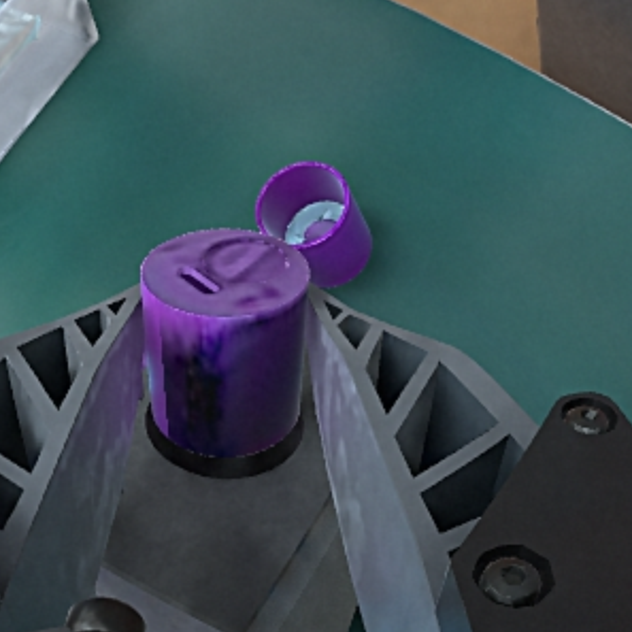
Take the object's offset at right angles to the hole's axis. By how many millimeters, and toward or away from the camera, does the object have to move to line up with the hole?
2 mm toward the camera.

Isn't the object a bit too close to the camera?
No

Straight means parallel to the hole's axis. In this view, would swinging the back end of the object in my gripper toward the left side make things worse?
Yes

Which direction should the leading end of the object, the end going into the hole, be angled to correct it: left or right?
left
